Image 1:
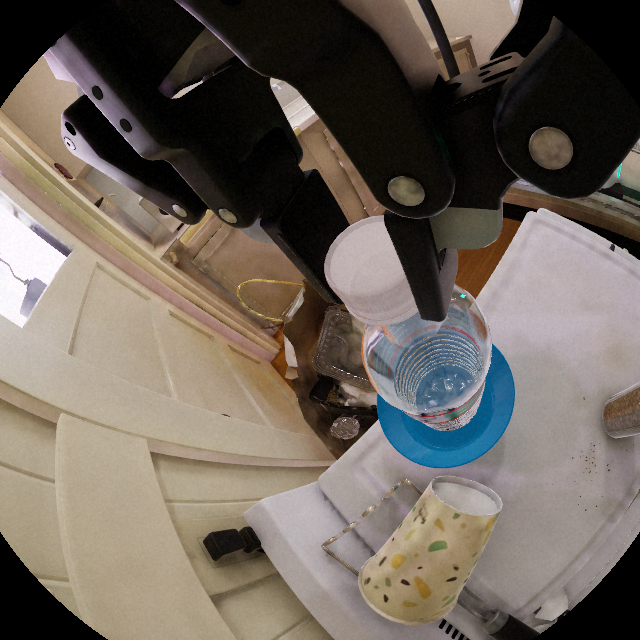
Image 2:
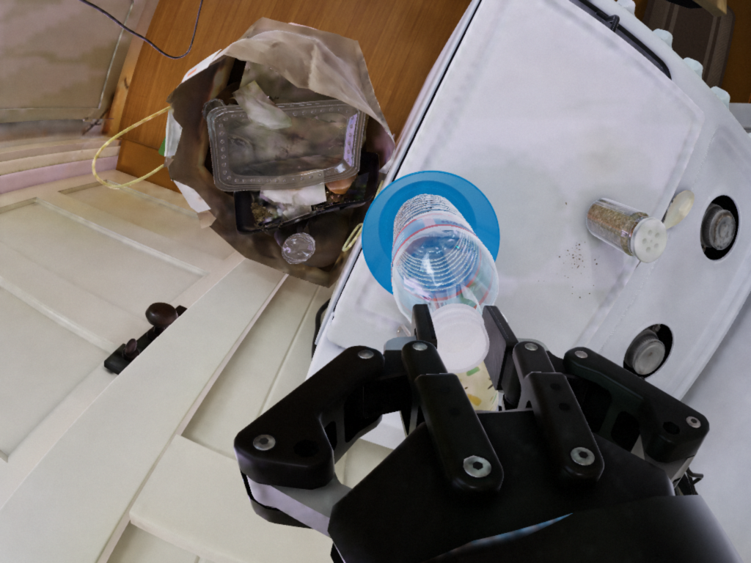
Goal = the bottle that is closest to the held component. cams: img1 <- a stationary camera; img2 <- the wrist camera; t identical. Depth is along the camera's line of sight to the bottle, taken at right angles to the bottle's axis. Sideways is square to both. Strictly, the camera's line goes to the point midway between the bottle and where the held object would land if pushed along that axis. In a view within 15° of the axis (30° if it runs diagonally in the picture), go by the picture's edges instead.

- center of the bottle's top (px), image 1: (402, 291)
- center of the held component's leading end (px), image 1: (386, 281)
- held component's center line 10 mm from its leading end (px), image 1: (375, 262)
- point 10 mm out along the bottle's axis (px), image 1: (393, 272)
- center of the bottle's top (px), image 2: (458, 321)
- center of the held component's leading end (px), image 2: (454, 331)
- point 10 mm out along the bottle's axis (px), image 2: (461, 331)
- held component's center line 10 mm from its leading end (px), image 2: (457, 343)
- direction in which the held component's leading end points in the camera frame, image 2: [0.04, -0.40, 0.92]
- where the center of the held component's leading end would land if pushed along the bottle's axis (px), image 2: (451, 324)
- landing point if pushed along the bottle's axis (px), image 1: (393, 293)

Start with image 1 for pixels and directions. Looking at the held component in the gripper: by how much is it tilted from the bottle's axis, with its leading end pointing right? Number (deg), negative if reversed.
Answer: 1

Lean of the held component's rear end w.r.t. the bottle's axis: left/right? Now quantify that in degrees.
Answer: 1 degree left
